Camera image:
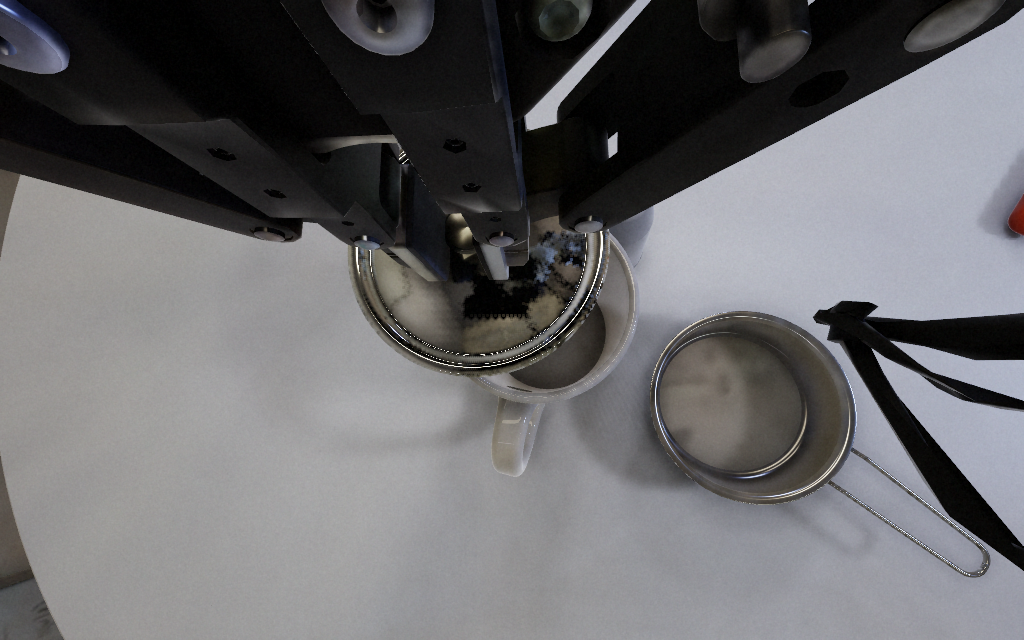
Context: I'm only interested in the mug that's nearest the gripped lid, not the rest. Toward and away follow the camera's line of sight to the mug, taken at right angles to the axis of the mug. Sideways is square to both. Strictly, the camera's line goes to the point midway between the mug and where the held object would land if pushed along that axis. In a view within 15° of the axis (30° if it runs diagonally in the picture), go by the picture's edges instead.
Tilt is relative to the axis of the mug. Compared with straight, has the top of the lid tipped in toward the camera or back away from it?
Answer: It has tipped 5 degrees in toward the camera.
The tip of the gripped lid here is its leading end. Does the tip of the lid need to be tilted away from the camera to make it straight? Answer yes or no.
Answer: no
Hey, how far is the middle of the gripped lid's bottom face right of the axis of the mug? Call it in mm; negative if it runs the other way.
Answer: -9.0
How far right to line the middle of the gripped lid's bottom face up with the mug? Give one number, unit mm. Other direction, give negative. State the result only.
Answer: 9.0
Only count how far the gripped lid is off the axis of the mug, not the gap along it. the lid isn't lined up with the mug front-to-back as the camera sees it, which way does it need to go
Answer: forward, toward the camera
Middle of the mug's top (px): (533, 299)
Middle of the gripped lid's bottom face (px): (476, 245)
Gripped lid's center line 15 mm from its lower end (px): (469, 231)
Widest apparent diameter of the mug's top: 204 px
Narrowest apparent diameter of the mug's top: 196 px
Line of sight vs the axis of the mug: 14°
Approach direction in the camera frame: [0.15, 0.17, 0.97]
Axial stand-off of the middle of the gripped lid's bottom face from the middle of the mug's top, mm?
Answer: Can't tell exactly from nearly end-on: about 11 to 27 mm. A look from the side would settle it.
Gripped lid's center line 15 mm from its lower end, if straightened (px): (465, 229)
